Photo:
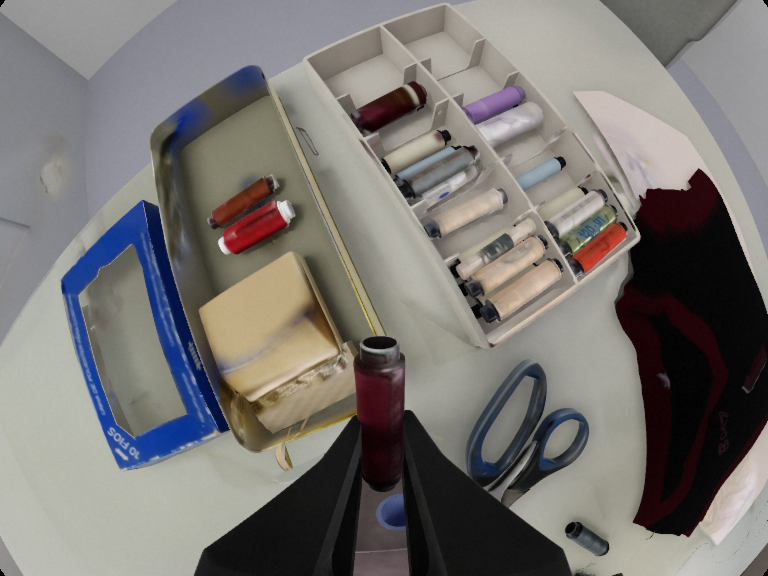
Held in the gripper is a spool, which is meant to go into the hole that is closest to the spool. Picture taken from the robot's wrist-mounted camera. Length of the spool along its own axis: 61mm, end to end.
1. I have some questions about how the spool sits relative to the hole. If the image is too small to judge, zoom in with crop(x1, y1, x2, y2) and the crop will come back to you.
crop(270, 346, 500, 576)
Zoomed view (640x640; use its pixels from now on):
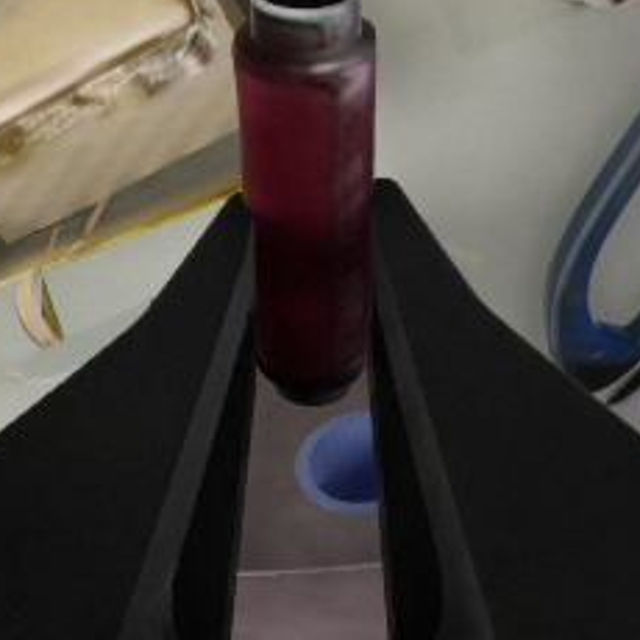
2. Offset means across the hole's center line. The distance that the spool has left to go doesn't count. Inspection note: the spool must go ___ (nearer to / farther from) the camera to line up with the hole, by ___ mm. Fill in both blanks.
Farther from, 1 mm
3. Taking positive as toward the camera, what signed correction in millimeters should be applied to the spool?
-1 mm
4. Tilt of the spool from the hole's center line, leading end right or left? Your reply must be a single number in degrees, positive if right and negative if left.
-9
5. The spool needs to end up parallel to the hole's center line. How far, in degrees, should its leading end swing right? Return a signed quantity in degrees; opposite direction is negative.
+9
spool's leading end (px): (313,377)
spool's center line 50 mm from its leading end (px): (306,75)
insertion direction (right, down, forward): [0.17, 0.95, 0.24]
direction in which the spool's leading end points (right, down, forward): [0.01, 0.97, 0.23]
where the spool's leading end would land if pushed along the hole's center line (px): (340,471)
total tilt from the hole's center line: 9°
